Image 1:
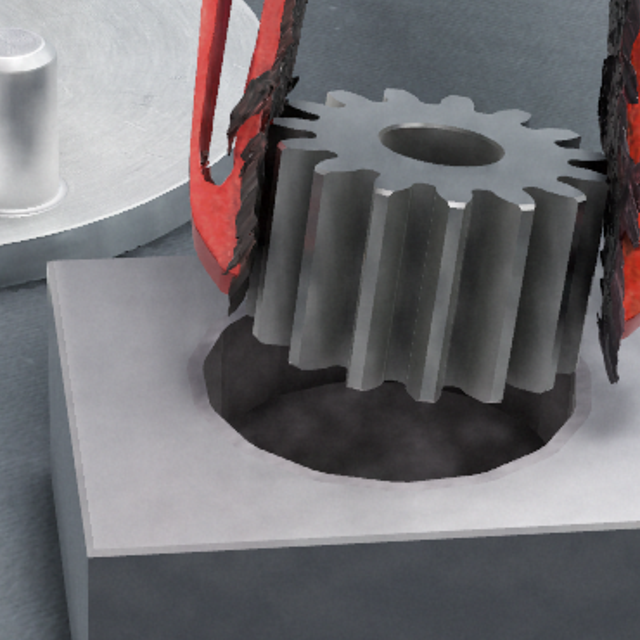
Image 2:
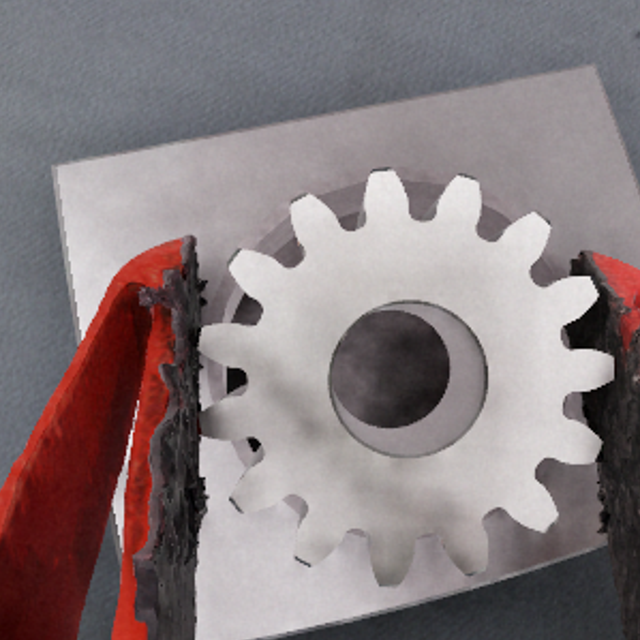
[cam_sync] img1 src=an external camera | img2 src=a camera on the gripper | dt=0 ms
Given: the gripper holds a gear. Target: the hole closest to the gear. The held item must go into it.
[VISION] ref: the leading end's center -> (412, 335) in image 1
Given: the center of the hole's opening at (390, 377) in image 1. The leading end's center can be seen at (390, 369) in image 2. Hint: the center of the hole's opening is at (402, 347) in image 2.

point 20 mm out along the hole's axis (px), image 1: (398, 238)
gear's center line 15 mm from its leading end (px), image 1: (429, 223)
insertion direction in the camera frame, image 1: [-0.04, 0.83, 0.56]
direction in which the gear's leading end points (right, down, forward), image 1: [-0.13, 0.90, 0.42]
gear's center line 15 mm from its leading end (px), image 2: (400, 374)
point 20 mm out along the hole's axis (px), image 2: (431, 321)
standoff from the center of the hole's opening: 4.4 mm
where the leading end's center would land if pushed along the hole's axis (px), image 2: (385, 373)
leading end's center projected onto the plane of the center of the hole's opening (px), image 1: (410, 365)
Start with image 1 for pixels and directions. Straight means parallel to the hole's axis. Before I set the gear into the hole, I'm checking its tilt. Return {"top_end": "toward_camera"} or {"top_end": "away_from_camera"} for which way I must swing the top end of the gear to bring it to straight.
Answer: {"top_end": "toward_camera"}
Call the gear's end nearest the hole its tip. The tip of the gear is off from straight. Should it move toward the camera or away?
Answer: away
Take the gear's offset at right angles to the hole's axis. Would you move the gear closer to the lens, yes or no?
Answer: Yes
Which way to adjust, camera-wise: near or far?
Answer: Near.
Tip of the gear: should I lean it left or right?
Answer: Right.
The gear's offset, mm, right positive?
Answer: 2.4 mm
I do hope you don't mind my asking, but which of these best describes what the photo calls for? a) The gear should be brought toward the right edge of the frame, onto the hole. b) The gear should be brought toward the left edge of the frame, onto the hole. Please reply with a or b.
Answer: b
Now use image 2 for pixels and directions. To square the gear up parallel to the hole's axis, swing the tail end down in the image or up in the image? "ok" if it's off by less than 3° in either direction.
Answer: up
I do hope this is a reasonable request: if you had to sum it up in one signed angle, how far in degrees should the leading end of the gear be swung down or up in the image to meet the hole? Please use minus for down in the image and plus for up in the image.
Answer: -9.2°
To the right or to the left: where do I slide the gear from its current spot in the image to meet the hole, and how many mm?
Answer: To the right, 2.3 mm
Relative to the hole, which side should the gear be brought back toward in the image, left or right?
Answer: Right
